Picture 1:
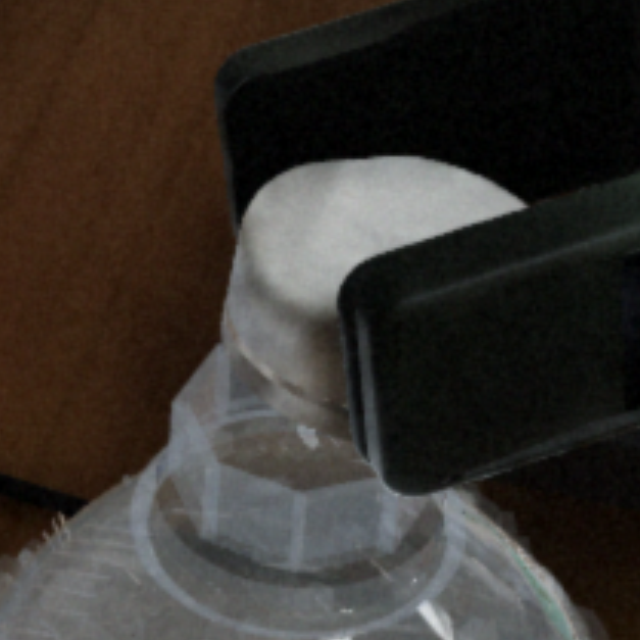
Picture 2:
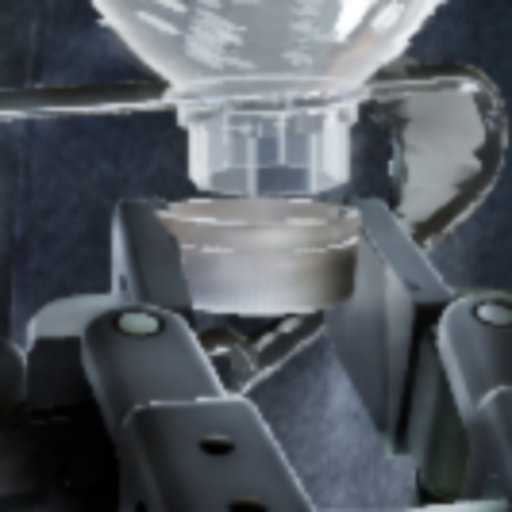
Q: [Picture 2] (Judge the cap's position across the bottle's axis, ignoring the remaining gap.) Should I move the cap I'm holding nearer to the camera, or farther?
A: I should move it farther.

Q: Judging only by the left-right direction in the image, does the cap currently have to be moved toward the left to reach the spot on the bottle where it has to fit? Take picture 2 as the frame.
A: No

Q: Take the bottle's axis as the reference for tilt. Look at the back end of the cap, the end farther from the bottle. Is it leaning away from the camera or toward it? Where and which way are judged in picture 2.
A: Toward it
